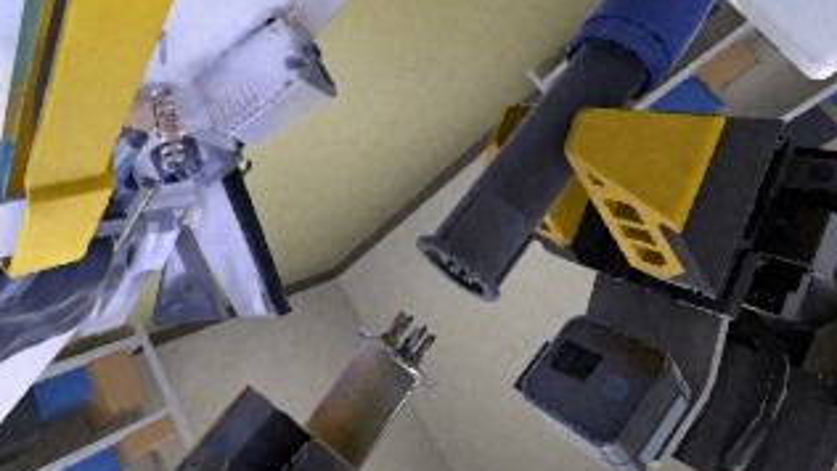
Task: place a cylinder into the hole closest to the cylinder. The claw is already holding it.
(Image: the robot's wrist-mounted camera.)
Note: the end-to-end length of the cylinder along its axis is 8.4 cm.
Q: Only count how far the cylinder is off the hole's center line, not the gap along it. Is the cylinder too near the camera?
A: No

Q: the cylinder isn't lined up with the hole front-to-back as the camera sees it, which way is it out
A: back, away from the camera

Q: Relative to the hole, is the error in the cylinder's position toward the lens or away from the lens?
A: Away from the lens

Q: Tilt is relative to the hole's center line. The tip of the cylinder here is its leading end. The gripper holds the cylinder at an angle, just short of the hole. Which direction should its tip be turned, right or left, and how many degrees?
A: Right, 2 degrees

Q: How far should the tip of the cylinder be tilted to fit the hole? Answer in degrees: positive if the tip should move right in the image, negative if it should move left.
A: +2°
